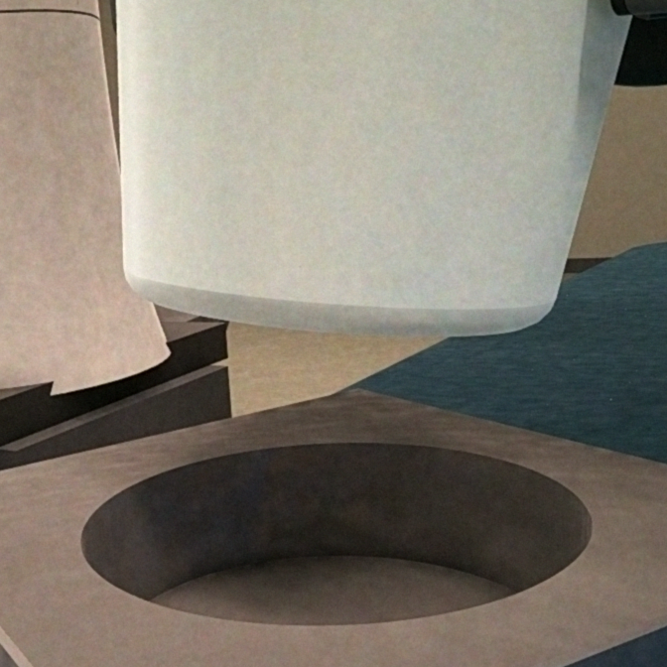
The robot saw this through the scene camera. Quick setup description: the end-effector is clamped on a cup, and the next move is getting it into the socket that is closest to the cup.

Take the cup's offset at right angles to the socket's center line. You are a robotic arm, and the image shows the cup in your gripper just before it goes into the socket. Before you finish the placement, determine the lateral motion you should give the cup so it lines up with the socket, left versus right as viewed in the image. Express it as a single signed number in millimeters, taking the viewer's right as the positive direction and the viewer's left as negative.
-2 mm

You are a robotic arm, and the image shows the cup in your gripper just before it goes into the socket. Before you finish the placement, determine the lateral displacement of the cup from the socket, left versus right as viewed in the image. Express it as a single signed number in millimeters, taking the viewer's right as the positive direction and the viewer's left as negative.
+2 mm

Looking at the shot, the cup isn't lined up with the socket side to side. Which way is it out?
Right

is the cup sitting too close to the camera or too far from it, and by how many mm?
too far from the camera, 24 mm

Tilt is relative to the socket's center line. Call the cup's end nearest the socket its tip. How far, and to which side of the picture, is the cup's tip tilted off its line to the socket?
9° to the left

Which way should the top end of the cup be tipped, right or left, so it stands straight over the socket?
It should be tipped left.
